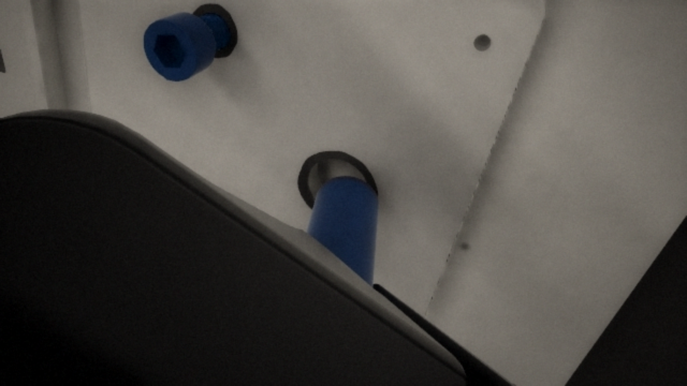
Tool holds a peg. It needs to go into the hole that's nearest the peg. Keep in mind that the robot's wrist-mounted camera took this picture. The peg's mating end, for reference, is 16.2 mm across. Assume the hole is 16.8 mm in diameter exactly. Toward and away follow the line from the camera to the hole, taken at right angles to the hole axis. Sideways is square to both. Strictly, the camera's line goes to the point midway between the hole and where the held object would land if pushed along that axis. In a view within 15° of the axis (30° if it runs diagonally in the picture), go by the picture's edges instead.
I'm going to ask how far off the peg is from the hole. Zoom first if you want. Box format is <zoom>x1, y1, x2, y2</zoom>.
<zoom>300, 100, 480, 280</zoom>
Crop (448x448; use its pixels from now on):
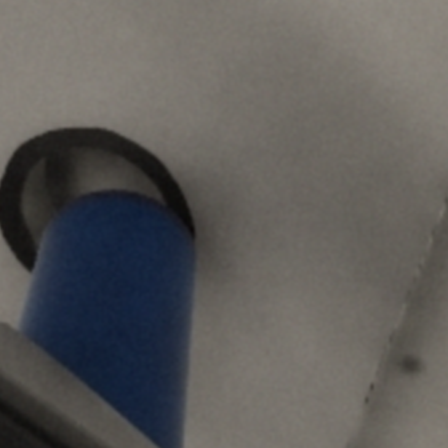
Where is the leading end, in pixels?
x=118, y=255
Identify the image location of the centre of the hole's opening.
x=93, y=219
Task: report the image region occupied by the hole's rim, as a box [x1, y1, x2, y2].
[19, 147, 170, 288]
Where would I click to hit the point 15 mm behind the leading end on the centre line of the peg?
x=103, y=341
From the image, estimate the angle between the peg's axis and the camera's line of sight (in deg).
32 degrees
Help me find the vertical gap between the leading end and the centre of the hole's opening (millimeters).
4.2 mm
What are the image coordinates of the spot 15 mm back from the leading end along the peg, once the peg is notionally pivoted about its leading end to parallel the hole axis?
x=70, y=337
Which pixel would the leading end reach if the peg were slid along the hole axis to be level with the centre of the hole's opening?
x=130, y=235
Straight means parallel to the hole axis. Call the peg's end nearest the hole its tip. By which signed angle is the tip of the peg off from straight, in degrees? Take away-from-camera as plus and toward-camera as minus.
+6°
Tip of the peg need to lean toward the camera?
Yes
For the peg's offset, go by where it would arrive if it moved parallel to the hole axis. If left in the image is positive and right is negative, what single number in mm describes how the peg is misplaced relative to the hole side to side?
-4.2 mm
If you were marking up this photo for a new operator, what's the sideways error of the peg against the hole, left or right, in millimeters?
Right, 4.2 mm
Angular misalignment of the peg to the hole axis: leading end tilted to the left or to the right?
Left
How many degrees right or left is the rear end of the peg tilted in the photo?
11° right.
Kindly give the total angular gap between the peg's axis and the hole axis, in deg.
12 degrees
